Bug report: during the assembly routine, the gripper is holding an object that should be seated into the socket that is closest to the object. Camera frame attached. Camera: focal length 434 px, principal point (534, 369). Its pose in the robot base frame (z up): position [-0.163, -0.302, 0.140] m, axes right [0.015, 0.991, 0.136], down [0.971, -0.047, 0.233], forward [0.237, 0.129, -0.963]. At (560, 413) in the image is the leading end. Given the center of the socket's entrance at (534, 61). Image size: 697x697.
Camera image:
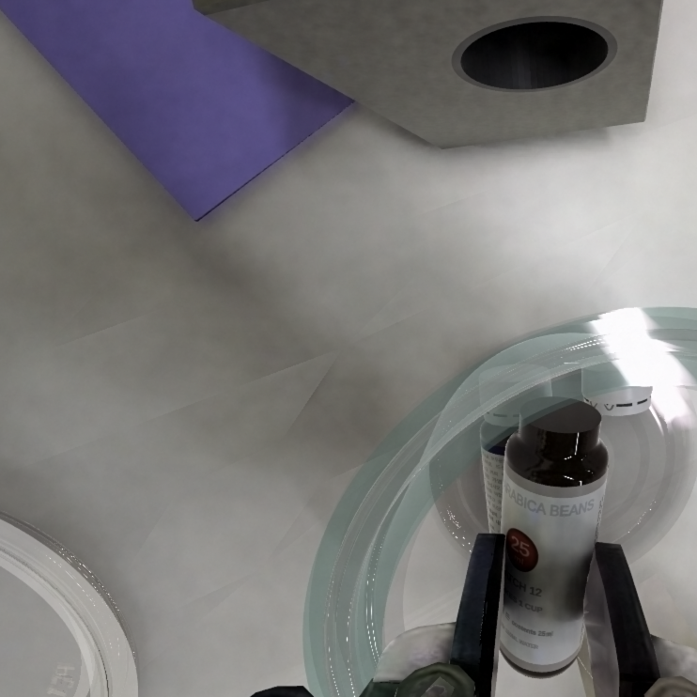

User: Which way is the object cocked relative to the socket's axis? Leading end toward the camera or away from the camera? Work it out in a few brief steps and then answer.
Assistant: If it were straight, the object would be seen about 110° from end-on
It's seen about 116° from end-on
Its rear end leans 116 - 110 = 6° away from the camera, so its leading end points toward the camera
So: Toward

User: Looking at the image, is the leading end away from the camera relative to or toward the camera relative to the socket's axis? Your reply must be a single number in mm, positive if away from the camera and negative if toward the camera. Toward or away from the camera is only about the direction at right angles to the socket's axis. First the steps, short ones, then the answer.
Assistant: Leading end at (560, 413), socket at (534, 61)
Gap along the axis ≈ 66.3 mm
Pushed straight in, it lands at (539, 78)
Its miss has a component of 17.4 px away from the camera
Scale that way ≈ 2.37 px/mm
Offset = 17.4 / 2.37 = 7.3 mm
So: 7.3

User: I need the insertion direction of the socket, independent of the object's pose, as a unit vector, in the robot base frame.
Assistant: [-1.00, -0.06, 0.00]

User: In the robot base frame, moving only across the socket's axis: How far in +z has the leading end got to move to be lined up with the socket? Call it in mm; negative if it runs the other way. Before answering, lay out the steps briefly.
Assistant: Move right ≈ -0.8 mm, along [-0.06, 0.98, 0.17]
Move away from the camera ≈ -7.4 mm, along [-0.01, 0.17, -0.99]
z: -0.8 × 0.17 + -7.4 × -0.99 = 7.2 mm
So: 7.2

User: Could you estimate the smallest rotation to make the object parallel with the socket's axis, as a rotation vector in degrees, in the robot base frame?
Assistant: [0, -7, 7]

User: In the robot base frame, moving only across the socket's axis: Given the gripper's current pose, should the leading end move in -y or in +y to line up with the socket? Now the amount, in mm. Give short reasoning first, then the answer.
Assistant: Move right ≈ -0.8 mm, along [-0.06, 0.98, 0.17]
Move away from the camera ≈ -7.4 mm, along [-0.01, 0.17, -0.99]
y: -0.8 × 0.98 + -7.4 × 0.17 = -2.0 mm
So: 2.0 mm -y

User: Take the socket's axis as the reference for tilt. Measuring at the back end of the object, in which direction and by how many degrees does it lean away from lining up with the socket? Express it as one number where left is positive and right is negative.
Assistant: +8°

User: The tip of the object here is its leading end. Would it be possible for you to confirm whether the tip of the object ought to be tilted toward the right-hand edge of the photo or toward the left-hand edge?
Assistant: It ought to be tilted toward the left-hand edge.

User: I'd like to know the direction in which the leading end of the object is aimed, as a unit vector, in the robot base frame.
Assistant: [-0.99, 0.07, 0.12]

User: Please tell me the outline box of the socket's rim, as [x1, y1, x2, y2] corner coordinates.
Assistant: [461, 22, 608, 89]

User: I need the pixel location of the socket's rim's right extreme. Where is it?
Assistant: (607, 53)

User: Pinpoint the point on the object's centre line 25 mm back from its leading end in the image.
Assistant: (551, 505)

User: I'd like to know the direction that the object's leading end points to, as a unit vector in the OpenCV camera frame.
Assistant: [0.07, -0.94, -0.35]

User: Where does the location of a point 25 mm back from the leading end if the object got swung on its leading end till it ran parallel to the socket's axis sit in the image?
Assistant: (566, 512)

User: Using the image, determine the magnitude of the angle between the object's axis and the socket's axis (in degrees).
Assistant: 10
